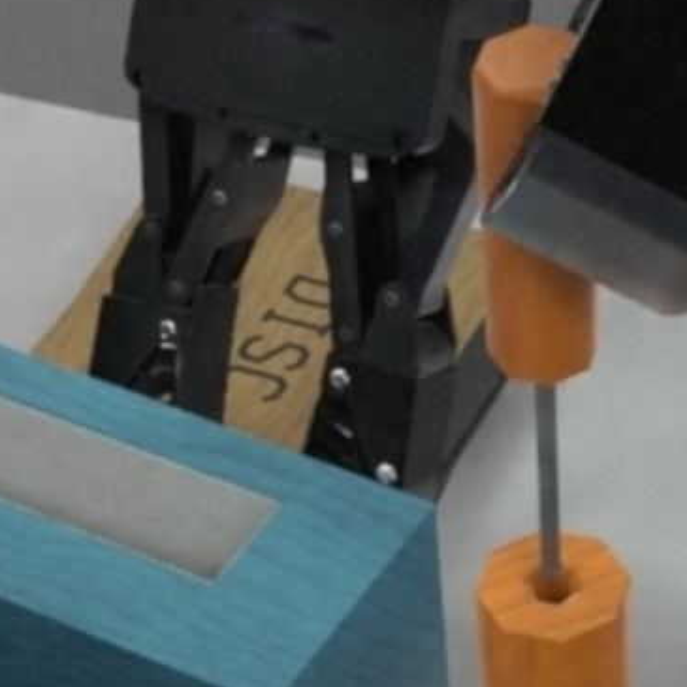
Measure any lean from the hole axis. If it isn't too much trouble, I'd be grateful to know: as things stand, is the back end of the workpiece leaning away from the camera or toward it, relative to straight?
Toward
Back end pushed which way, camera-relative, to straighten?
Away from the camera.
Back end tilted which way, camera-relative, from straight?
Toward the camera.
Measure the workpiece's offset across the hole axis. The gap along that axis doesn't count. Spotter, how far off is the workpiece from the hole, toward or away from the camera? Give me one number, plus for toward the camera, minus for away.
+5 mm
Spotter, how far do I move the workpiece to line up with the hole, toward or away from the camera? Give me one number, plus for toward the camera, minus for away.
-5 mm
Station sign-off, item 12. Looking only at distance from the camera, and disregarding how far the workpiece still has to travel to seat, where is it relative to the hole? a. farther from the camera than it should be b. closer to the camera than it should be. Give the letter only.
b
